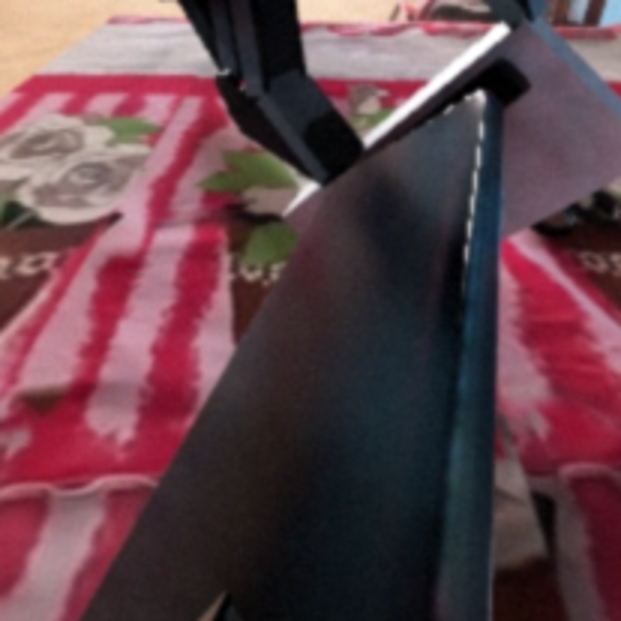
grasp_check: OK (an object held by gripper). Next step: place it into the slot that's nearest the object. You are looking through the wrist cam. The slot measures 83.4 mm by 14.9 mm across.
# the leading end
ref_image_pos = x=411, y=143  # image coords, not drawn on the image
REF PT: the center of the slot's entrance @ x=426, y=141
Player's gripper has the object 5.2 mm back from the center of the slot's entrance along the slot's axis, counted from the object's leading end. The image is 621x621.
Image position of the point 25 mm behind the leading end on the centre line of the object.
x=396, y=182
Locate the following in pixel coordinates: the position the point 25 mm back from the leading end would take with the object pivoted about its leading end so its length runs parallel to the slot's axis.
x=391, y=182
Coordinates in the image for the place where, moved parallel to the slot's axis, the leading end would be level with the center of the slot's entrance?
x=414, y=136
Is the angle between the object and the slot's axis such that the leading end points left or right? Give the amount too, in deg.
4° left
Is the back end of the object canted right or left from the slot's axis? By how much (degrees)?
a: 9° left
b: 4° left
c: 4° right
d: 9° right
c
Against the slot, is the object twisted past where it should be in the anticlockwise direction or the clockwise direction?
clockwise
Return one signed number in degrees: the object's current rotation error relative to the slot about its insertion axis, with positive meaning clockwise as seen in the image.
7
